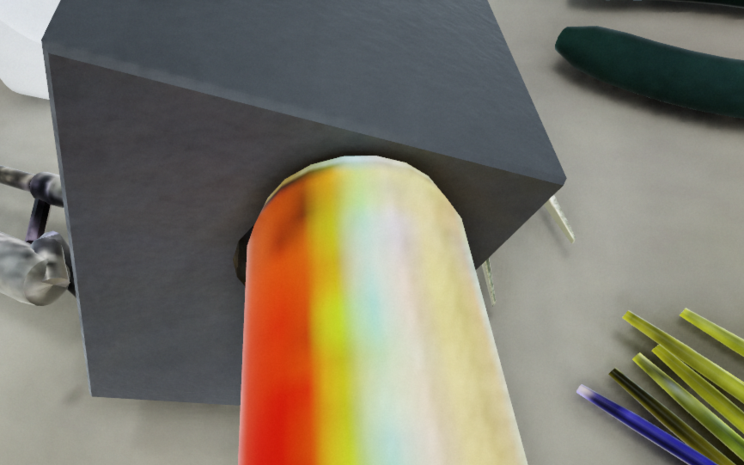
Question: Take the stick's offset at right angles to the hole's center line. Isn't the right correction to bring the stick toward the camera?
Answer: No
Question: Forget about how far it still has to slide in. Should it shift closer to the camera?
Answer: No
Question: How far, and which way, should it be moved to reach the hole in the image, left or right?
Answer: 2.2 mm left
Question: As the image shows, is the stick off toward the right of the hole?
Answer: Yes
